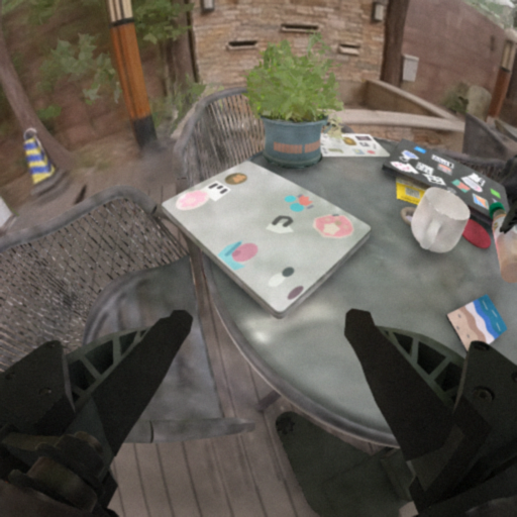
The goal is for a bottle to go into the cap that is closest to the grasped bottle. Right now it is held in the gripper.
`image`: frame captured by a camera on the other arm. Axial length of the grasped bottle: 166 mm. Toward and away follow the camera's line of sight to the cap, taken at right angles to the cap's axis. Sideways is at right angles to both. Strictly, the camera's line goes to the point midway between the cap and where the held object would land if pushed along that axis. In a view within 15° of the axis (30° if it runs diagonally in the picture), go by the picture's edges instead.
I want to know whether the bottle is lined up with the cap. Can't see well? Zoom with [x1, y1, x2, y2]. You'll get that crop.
[407, 170, 517, 280]
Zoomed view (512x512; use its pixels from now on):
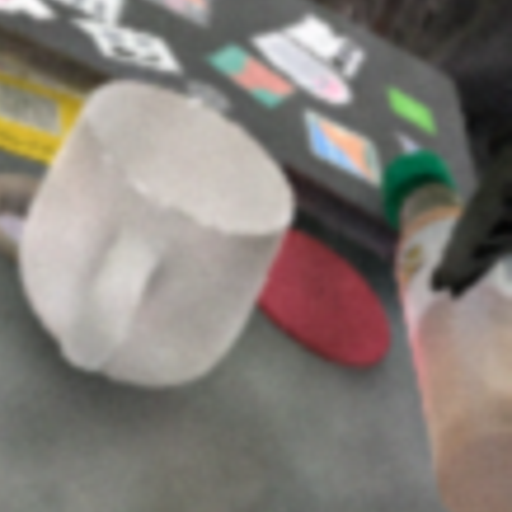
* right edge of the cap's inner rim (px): (452, 196)
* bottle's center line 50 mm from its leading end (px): (453, 282)
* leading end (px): (433, 215)
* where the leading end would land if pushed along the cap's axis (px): (427, 193)
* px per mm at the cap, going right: 1.8
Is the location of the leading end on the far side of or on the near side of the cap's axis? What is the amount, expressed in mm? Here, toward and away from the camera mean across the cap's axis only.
Can't tell exactly from this view: probably between 15 mm to the near side and 2 mm to the near side. I'd look again from closer, or from another side.
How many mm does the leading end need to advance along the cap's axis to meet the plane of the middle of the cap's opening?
Hard to tell at this size: probably 0 to 27 mm. A closer look would settle it.
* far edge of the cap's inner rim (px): (428, 230)
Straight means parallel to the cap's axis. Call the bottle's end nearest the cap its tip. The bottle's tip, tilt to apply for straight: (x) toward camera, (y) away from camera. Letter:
x
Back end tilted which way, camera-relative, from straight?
Toward the camera.
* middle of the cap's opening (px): (422, 205)
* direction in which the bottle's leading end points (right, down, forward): [0.48, -0.69, 0.54]
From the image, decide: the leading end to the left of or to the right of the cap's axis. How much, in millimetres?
Hard to tell from this view: somewhere between 3 mm left and 9 mm right. A closer look or another angle would help.
